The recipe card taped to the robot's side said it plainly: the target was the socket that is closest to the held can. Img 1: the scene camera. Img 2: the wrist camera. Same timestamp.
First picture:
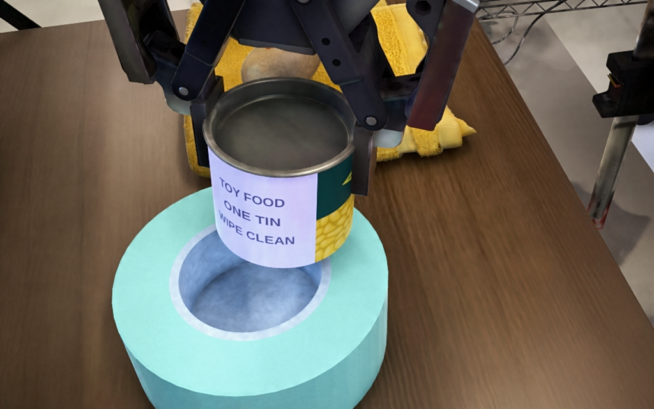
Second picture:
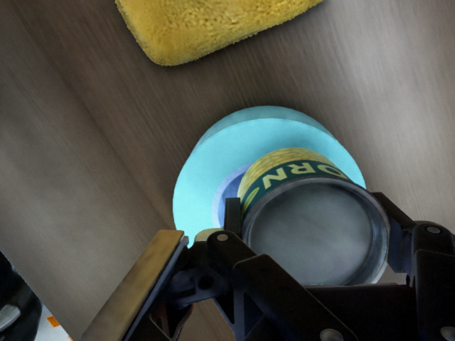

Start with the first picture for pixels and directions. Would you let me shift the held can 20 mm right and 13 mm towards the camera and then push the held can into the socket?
Not yet. That move goes the wrong way. Swing the held can's rear end 5 degrees left, pivoting on its leading end. Move the held can 20 mm left and 13 mm towards the camera. Then slide it straight in.
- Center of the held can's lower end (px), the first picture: (284, 217)
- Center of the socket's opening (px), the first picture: (250, 272)
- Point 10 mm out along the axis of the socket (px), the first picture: (247, 258)
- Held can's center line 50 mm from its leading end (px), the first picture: (283, 133)
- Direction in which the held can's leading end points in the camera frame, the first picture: [-0.03, 0.72, 0.70]
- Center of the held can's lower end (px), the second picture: (290, 199)
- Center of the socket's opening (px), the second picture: (267, 214)
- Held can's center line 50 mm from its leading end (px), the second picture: (311, 242)
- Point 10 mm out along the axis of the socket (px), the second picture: (268, 221)
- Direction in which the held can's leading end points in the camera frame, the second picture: [0.01, -0.30, 0.95]
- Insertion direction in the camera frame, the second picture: [0.07, -0.35, 0.94]
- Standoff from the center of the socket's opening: 20 mm
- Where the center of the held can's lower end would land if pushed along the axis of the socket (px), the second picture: (287, 186)
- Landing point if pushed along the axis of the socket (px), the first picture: (287, 245)

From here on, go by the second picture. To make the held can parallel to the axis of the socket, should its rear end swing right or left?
Left

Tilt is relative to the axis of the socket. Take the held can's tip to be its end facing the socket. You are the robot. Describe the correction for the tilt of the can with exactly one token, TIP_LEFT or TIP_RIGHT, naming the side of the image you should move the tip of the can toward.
TIP_RIGHT
